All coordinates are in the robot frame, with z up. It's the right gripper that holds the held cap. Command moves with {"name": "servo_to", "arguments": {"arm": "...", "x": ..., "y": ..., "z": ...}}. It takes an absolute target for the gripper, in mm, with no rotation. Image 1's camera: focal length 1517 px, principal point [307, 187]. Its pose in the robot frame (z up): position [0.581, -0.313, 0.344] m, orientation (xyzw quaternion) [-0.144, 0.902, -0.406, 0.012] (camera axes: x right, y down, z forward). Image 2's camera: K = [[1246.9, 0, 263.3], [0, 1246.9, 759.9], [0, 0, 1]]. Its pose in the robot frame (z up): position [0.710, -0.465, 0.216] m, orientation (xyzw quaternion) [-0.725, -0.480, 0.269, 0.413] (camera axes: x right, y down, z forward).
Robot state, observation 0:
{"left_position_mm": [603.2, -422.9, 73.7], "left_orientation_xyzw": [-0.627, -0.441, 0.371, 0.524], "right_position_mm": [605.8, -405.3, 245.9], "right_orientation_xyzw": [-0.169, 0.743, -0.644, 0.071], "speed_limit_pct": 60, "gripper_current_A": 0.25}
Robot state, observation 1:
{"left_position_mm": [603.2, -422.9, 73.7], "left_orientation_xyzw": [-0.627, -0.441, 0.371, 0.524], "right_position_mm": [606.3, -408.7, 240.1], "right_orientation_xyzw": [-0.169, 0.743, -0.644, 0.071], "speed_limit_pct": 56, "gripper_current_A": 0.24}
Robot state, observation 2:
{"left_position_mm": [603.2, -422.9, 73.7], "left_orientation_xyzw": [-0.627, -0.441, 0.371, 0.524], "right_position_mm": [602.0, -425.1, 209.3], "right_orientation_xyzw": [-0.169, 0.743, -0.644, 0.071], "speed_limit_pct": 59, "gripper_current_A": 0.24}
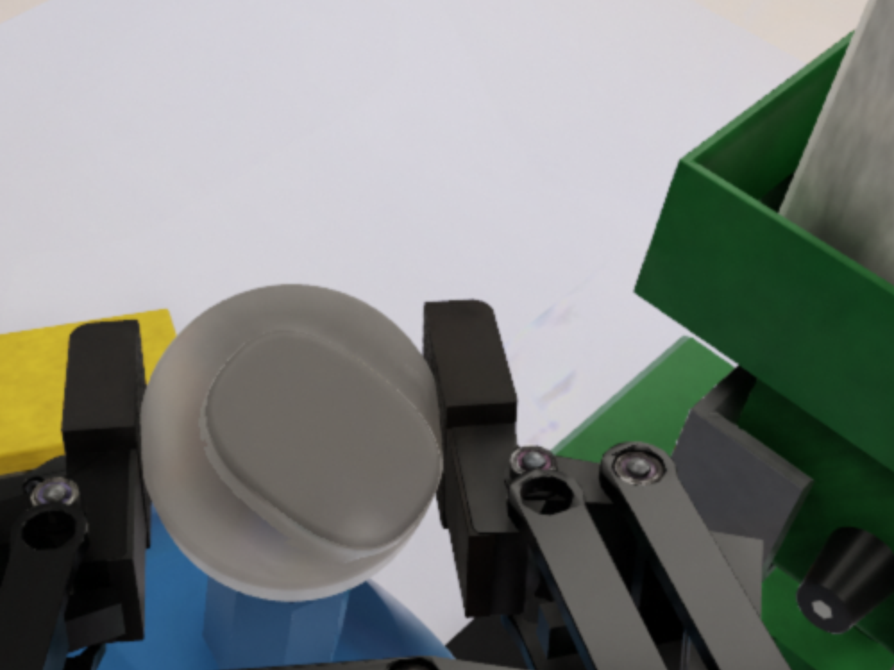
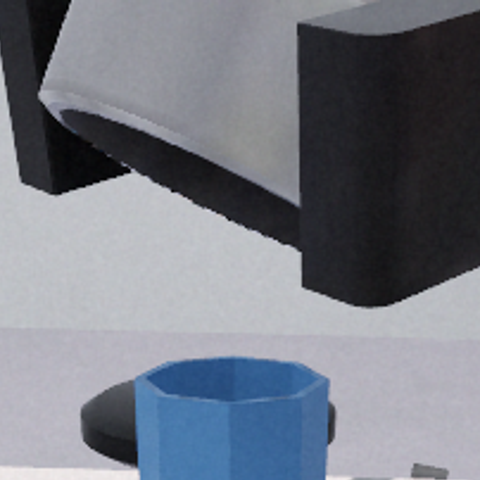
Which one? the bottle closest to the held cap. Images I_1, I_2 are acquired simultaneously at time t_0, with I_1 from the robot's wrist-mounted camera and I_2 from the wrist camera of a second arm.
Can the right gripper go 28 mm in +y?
{"name": "servo_to", "arguments": {"arm": "right", "x": 602.0, "y": -397.1, "z": 209.3}}
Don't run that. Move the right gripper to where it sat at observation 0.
{"name": "servo_to", "arguments": {"arm": "right", "x": 605.8, "y": -405.3, "z": 245.9}}
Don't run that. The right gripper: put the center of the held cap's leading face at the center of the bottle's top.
{"name": "servo_to", "arguments": {"arm": "right", "x": 600.8, "y": -423.8, "z": 193.2}}
